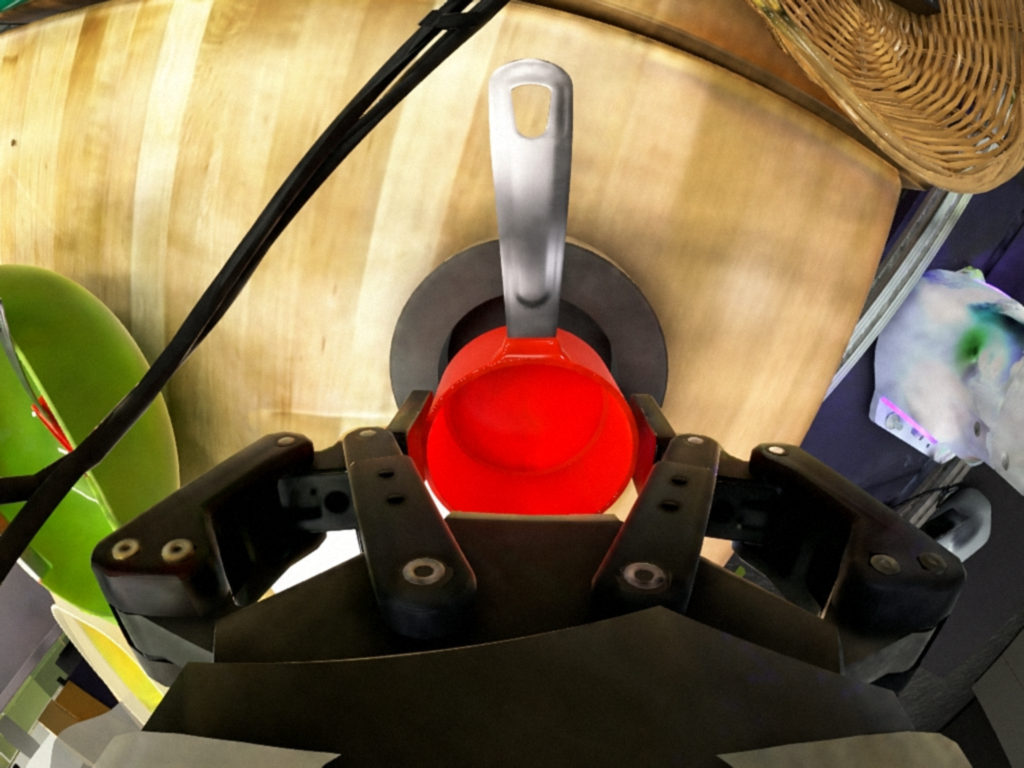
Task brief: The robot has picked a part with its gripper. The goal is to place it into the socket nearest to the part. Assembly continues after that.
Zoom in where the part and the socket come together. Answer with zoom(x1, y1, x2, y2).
zoom(330, 150, 710, 530)
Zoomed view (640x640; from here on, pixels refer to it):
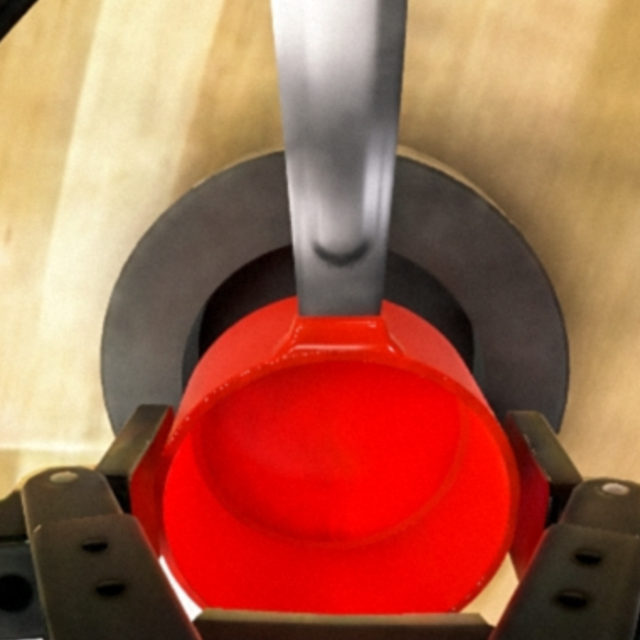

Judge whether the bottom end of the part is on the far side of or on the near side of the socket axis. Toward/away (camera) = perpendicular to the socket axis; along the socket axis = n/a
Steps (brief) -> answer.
Leading end at (330, 431), socket at (332, 389)
Gap along the axis ≈ 11.2 mm
Pushed straight in, it lands at (332, 408)
Its miss has a component of 18.5 px to the far side
Scale that way ≈ 4.32 px/mm
Offset = 18.5 / 4.32 = 4.3 mm
Final answer: Far side

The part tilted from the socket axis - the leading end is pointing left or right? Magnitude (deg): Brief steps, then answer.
Leading end at (330, 431)
30 mm back along its center line: (337, 516)
If it were straight, that would be at (322, 512)
The difference has a component of 15.3 px right
At about 6.0 px/mm, that's 15.3 / 6.0 = 2.6 mm
Its back end leans asin(2.6 / 30) = 5° that way, so its leading end points left
Final answer: Left, 5 degrees

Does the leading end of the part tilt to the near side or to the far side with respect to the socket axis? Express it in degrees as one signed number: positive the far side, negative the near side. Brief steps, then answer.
Leading end at (330, 431)
30 mm back along its center line: (337, 516)
If it were straight, that would be at (322, 512)
The difference has a component of 3.3 px to the far side
At about 5.04 px/mm, that's 3.3 / 5.04 = 0.7 mm
Its back end leans asin(0.7 / 30) = 1° that way, so its leading end points to the near side
Final answer: -1

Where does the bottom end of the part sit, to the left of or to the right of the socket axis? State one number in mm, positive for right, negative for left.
+0.5

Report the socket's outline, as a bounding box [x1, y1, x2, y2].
[182, 239, 484, 518]

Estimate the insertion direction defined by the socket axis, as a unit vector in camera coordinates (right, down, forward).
[0.07, -0.40, 0.91]

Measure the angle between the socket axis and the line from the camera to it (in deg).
24 degrees

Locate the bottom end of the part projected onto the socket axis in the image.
(330, 412)
